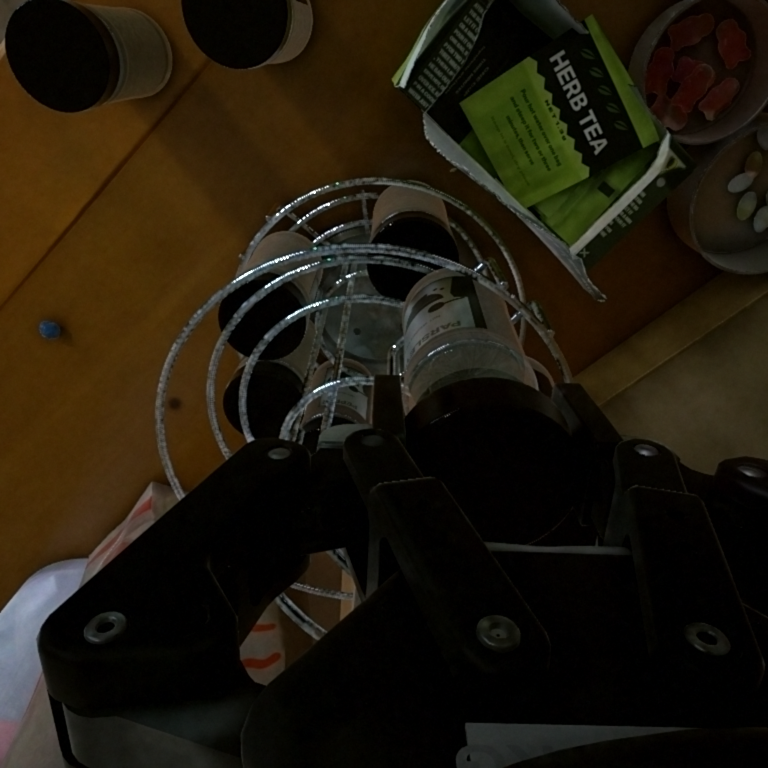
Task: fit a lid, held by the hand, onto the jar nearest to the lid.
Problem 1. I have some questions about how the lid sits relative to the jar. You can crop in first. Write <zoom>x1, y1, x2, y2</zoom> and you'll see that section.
<zoom>280, 240, 670, 630</zoom>
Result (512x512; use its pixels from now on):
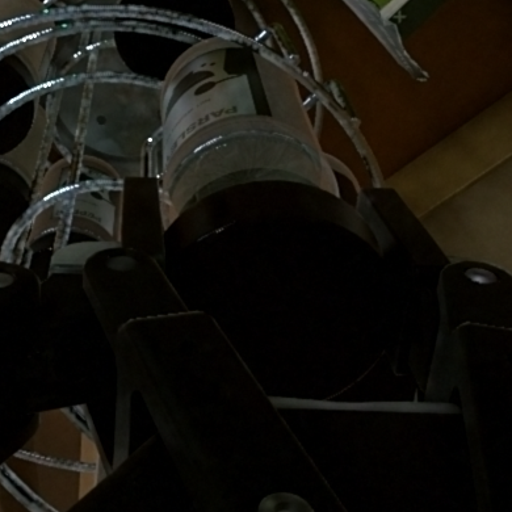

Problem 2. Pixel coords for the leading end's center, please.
x=264, y=280

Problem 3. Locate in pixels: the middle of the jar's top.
x=250, y=212

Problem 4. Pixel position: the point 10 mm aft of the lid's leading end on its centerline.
x=270, y=313

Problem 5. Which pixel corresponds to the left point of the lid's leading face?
x=150, y=301

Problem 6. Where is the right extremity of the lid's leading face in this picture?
x=381, y=259

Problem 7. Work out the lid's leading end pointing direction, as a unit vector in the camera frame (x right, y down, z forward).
[0.02, -0.49, 0.87]

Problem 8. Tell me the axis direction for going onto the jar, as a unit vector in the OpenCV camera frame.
[0.02, -0.48, 0.88]

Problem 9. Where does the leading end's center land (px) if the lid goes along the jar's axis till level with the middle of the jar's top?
x=242, y=172

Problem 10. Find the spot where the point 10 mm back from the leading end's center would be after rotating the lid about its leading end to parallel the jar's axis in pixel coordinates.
x=270, y=313

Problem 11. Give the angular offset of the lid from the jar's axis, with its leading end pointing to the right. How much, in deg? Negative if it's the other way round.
-0.2

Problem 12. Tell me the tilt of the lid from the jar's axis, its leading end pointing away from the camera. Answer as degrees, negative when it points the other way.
-0.8

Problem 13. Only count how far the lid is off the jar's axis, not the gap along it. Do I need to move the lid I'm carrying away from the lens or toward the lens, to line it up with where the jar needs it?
I need to move it away from the lens.

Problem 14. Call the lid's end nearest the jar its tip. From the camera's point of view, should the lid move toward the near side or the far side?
Toward the far side.

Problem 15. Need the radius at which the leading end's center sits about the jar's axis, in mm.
11
